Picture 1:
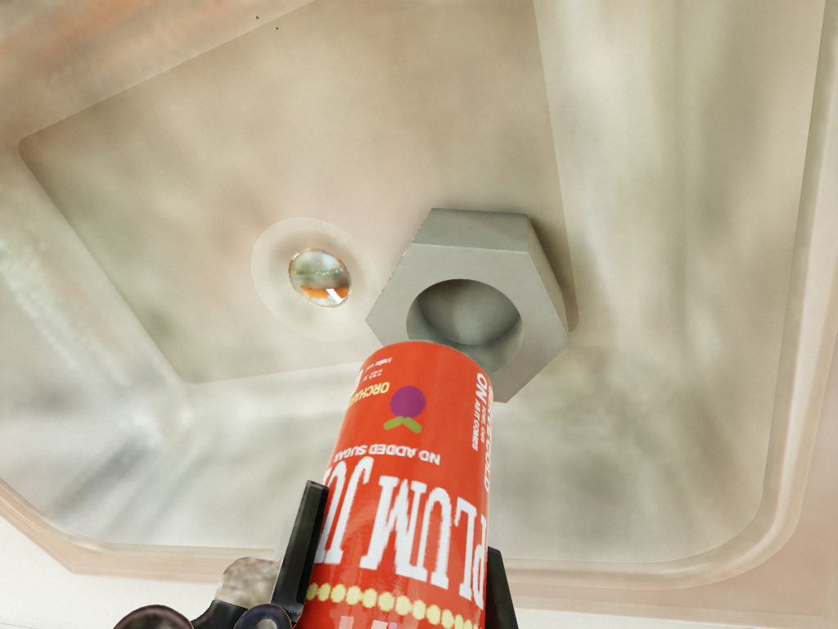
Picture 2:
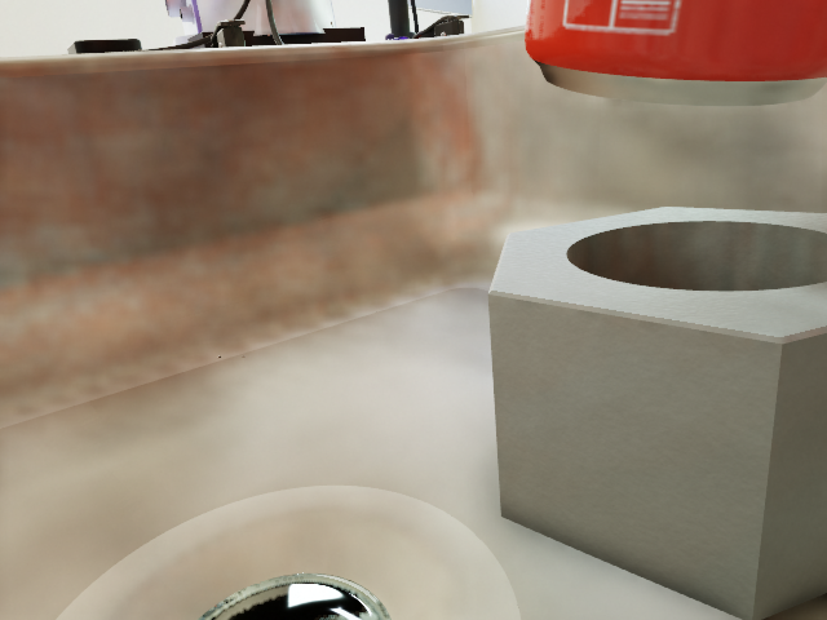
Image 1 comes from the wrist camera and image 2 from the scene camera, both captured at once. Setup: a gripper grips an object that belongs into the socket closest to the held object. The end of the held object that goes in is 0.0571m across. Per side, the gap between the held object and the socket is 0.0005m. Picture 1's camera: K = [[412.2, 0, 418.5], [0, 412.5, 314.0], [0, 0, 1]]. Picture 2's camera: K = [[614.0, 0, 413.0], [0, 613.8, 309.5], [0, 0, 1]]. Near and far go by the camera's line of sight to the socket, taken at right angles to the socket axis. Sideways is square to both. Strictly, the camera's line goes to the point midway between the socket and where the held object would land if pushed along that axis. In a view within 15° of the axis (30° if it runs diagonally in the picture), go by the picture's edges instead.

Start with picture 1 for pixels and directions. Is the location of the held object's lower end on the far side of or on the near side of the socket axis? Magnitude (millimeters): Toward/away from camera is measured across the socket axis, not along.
3.8 mm to the far side
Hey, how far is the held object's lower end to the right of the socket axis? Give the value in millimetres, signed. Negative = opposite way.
-11.2
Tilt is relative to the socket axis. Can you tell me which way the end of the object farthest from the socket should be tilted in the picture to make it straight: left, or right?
Left
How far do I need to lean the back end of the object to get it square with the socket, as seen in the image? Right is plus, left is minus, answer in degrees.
-4°
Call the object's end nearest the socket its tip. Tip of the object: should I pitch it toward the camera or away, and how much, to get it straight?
Away, 11°
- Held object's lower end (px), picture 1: [426, 377]
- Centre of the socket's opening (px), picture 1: [463, 331]
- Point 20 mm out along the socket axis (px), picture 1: [458, 355]
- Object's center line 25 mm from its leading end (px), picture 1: [417, 427]
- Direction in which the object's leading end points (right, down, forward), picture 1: [0.16, -0.68, 0.72]
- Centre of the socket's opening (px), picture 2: [703, 249]
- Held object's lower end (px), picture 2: [671, 83]
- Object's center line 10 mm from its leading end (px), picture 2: [682, 26]
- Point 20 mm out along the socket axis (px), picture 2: [709, 155]
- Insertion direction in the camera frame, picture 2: [0.10, 0.94, 0.33]
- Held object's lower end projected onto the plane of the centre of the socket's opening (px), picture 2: [664, 260]
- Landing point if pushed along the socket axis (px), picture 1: [439, 332]
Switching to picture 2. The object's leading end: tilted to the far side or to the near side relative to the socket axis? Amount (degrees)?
7 deg to the far side
